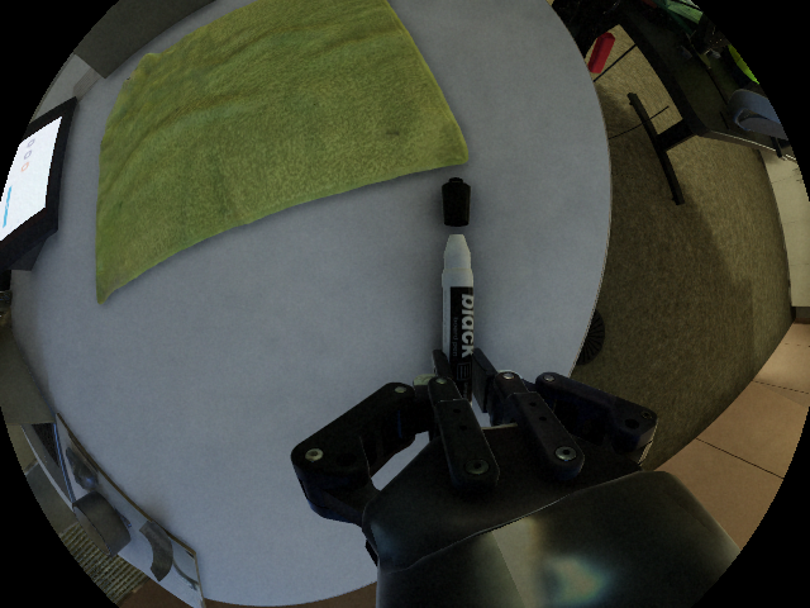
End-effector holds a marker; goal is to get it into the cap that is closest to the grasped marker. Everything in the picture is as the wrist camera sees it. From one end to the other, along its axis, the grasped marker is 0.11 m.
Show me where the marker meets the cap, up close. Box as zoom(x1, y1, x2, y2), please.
zoom(390, 210, 520, 340)
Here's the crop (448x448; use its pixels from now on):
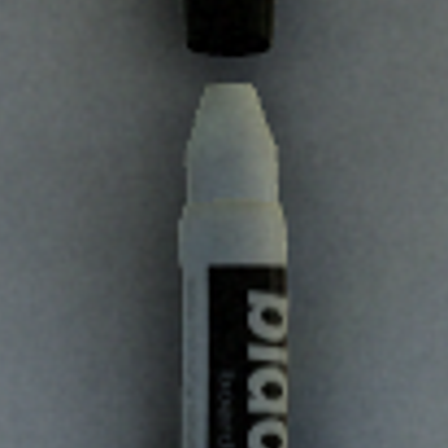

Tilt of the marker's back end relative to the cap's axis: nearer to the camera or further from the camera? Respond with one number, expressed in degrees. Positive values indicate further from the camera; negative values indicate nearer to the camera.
2

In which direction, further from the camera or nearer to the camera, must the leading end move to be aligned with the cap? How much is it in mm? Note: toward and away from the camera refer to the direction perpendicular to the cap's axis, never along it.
Unclear from this view: somewhere between 1.0 mm further and 13.0 mm further. I'd look again from closer, or from another side.

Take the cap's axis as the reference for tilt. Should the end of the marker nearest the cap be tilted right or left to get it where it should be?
right

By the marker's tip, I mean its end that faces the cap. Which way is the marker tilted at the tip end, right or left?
Left
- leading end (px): (229, 88)
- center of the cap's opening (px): (228, 43)
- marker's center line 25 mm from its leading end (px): (232, 244)
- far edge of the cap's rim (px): (228, 55)
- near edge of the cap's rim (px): (228, 31)
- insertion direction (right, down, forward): [0.03, -1.00, 0.00]
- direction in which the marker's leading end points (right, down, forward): [-0.01, -1.00, -0.02]

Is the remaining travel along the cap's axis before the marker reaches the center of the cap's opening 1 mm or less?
no
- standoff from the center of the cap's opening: 9.8 mm
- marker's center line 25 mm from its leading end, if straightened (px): (227, 244)
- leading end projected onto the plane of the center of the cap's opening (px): (229, 30)
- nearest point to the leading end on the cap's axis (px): (228, 99)
